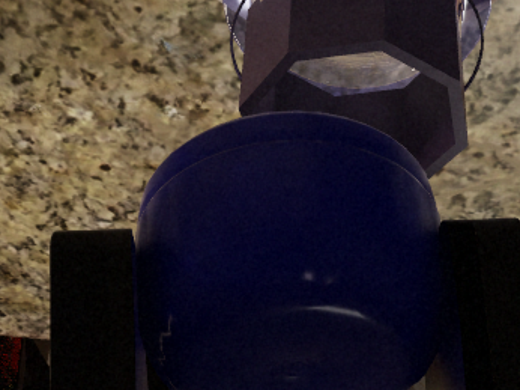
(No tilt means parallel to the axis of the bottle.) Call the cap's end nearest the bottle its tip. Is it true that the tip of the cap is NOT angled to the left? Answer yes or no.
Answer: no
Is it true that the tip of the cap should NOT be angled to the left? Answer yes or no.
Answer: yes
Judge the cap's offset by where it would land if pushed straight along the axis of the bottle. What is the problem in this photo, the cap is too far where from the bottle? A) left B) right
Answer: A
